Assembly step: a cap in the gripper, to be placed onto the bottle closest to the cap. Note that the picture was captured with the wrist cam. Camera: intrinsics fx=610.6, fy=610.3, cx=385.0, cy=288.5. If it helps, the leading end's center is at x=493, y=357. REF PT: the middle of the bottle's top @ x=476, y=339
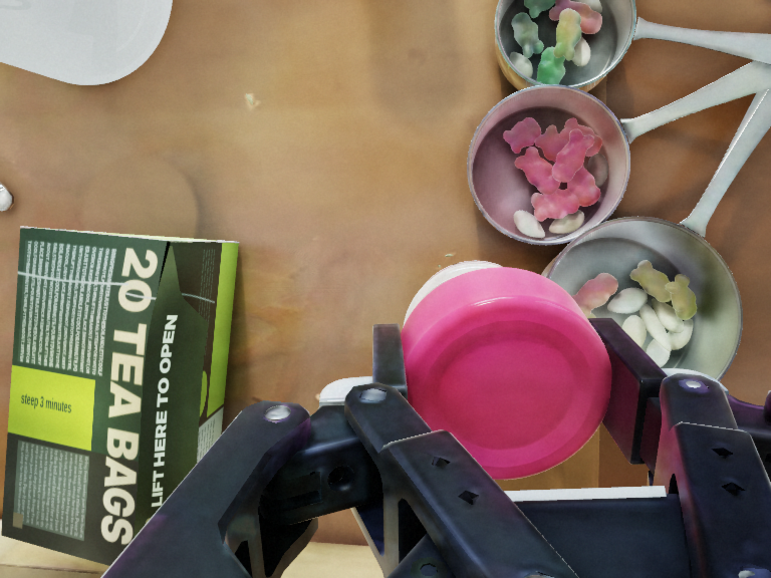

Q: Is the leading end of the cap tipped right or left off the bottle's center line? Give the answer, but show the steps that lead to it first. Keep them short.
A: Leading end at x=493, y=357
20 mm back along its center line: x=507, y=397
If it were straight, that would be at x=496, y=370
The difference has a component of 11.6 px right
At about 4.23 px/mm, that's 11.6 / 4.23 = 2.7 mm
Its tail end leans asin(2.7 / 20) = 8° that way, so its leading end points left
=> left
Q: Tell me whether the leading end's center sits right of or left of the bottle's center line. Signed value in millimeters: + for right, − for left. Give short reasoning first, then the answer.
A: Leading end at x=493, y=357, bottle at x=476, y=339
Gap along the axis ≈ 41.1 mm
Pushed straight on, it lands at x=488, y=339
Its miss has a component of 11.8 px right
Scale that way ≈ 2.99 px/mm
Offset = 11.8 / 2.99 = 3.9 mm
=> 3.9
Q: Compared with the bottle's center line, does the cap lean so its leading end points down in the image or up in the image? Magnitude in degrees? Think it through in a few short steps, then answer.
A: Leading end at x=493, y=357
20 mm back along its center line: x=507, y=397
If it were straight, that would be at x=496, y=370
The difference has a component of 27.5 px down in the image
At about 4.12 px/mm, that's 27.5 / 4.12 = 6.7 mm
Its tail end leans asin(6.7 / 20) = 20° that way, so its leading end points up in the image
=> up, 20 deg
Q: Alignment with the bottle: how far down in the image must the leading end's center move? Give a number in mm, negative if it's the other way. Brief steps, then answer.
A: Leading end at x=493, y=357, bottle at x=476, y=339
Gap along the axis ≈ 41.1 mm
Pushed straight on, it lands at x=488, y=339
Its miss has a component of 0.4 px up in the image
Scale that way ≈ 2.93 px/mm
Offset = 0.4 / 2.93 = 0.1 mm
=> 0.1
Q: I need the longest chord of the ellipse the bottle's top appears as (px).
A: 145 px
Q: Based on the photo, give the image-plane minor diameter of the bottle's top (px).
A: 140 px
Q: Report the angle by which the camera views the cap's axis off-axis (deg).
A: 30 deg
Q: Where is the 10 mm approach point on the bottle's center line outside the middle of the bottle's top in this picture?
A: x=476, y=343
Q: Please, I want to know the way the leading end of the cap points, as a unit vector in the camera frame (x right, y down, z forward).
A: [-0.01, -0.37, 0.93]
